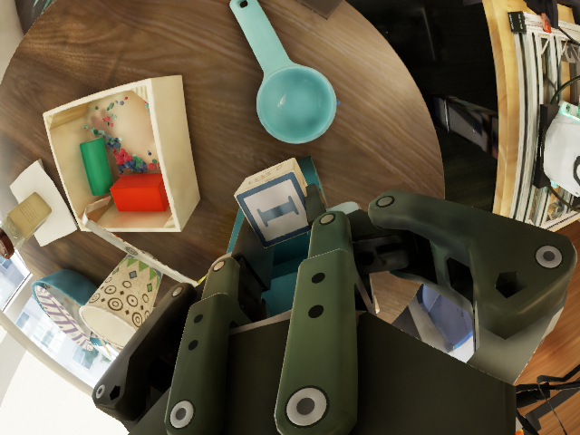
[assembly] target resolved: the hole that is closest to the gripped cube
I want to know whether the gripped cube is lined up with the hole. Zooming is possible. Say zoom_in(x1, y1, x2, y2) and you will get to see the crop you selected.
zoom_in(220, 130, 390, 300)
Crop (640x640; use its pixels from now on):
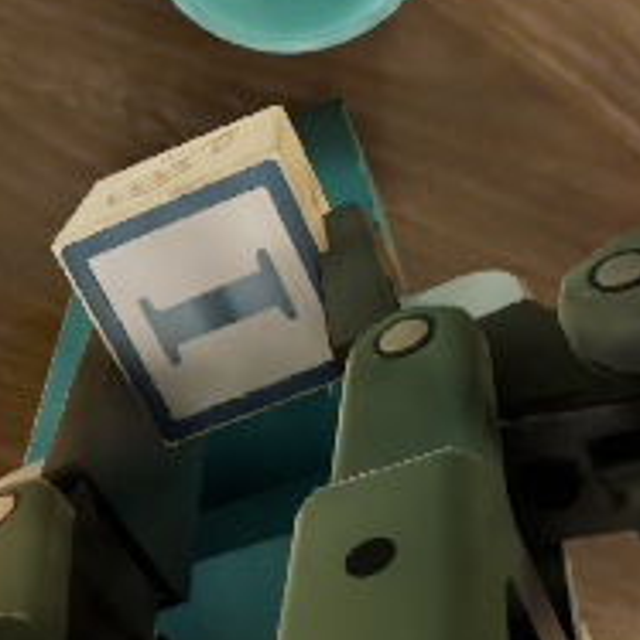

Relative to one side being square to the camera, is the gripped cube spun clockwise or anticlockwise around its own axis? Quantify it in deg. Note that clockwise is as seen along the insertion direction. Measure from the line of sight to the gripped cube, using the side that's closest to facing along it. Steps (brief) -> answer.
Across its leading end, its midline runs from [176, 396] to [372, 323]
Square to the camera, that would run from [176, 405] to [369, 316]
So it's rolled about 11° clockwise
Final answer: Clockwise, 11°

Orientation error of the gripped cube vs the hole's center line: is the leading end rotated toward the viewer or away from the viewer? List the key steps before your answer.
If it were straight, the gripped cube would be seen about 58° from end-on
It's seen about 67° from end-on
Its tail end leans 67 - 58 = 9° away from the viewer, so its leading end points toward the viewer
Final answer: Toward

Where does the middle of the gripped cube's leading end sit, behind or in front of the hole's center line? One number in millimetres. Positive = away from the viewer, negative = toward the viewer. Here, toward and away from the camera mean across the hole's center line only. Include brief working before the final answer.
Leading end at [272, 361], hole at [237, 472]
Gap along the axis ≈ 13.2 mm
Pushed straight in, it lands at [306, 432]
Its miss has a component of 4.4 px away from the viewer
Scale that way ≈ 4.23 px/mm
Offset = 4.4 / 4.23 = 1.0 mm
Final answer: +1.0

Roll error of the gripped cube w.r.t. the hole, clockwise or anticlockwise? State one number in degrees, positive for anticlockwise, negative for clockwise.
+1

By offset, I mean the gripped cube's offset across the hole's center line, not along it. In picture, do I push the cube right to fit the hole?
No

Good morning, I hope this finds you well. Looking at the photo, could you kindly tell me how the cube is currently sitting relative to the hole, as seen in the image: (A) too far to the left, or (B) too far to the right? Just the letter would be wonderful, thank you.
B
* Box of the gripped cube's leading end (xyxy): [163, 283, 382, 453]
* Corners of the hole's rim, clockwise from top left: [149, 433], [330, 374], [349, 519], [132, 582]
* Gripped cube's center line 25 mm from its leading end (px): [195, 194]
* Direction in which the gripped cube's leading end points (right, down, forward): [0.39, 0.85, 0.35]
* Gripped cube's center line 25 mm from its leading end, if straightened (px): [198, 203]
